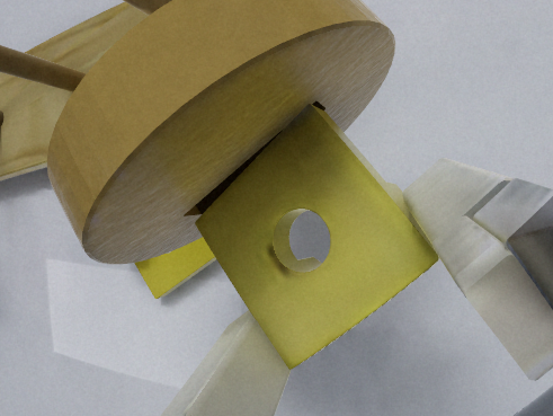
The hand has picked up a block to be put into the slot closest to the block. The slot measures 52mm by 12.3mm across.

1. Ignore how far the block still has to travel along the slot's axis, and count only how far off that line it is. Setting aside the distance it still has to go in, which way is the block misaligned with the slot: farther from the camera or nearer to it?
Nearer
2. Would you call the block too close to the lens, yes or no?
Yes
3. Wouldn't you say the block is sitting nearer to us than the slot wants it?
Yes
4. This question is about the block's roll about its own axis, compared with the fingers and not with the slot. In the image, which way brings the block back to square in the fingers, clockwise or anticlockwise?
clockwise
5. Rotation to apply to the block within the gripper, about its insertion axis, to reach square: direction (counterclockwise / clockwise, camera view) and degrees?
clockwise, 8°
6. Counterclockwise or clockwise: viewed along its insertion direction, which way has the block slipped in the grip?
It has slipped counterclockwise in the grip.
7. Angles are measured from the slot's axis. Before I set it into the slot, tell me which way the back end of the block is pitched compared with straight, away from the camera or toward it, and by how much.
Toward the camera by 10°
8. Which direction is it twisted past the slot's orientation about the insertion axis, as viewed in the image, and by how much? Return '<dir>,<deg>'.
counterclockwise,7
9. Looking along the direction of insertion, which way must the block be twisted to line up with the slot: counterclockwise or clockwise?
clockwise
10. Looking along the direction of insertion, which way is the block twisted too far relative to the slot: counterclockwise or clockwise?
counterclockwise
